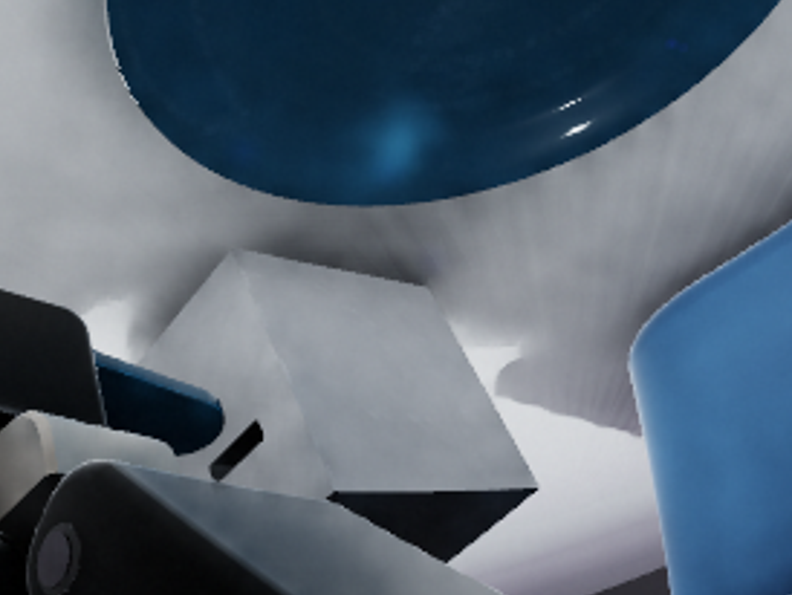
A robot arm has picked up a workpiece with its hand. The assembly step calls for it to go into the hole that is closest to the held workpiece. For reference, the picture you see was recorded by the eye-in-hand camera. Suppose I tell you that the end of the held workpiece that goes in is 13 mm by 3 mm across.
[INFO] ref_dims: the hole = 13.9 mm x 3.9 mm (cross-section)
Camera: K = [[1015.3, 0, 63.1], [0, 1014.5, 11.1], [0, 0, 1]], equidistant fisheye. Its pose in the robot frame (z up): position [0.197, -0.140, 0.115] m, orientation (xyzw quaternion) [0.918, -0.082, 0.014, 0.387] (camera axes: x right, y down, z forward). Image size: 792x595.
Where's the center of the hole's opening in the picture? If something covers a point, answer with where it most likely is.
(235, 452)

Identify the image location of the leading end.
(214, 434)

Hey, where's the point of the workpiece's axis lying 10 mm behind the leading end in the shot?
(158, 415)

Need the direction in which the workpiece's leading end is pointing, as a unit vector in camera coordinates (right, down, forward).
[0.85, 0.45, 0.28]

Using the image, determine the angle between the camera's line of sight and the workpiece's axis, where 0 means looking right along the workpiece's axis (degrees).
56

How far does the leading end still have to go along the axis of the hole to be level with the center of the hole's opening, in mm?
9.8 mm

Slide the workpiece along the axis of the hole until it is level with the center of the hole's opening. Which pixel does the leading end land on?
(266, 438)

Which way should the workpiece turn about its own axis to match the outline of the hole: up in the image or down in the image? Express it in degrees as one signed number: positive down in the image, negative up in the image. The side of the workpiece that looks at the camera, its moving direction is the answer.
2

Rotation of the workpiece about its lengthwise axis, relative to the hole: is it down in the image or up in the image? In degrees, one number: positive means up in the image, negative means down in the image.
2

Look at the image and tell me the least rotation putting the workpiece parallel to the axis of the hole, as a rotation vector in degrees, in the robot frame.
[7, 9, 2]

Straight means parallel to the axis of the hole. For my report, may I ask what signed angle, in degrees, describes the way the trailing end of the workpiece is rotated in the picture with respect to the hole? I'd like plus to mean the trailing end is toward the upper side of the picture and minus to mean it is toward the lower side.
+11°

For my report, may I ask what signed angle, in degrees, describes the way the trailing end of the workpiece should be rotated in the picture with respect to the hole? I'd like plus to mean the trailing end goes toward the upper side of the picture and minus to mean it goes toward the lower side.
-11°

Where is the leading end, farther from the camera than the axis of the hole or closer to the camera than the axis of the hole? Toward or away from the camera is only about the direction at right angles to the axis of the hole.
closer

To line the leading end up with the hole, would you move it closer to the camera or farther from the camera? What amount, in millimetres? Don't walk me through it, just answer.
6.9 mm farther

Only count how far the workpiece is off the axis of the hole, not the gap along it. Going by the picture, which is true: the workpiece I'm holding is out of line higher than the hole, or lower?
higher

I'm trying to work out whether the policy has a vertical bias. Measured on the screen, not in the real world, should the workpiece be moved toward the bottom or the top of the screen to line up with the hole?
Bottom
